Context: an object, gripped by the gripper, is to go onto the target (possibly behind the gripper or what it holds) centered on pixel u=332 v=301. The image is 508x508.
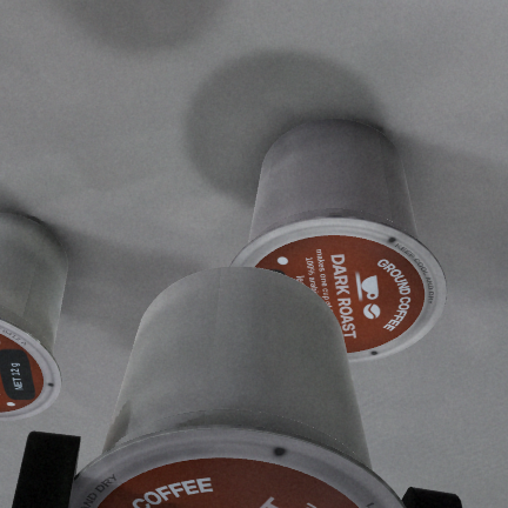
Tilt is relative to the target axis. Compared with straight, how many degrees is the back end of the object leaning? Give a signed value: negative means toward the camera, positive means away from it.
-11°

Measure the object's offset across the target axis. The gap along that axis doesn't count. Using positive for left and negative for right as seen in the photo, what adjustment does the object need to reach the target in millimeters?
-18 mm

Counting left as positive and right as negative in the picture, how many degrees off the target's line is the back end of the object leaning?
-2°

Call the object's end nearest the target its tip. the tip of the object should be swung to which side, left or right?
right

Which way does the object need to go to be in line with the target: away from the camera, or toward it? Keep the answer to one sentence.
It needs to go away from the camera.

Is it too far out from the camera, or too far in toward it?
Too far in toward the camera, 30 mm.
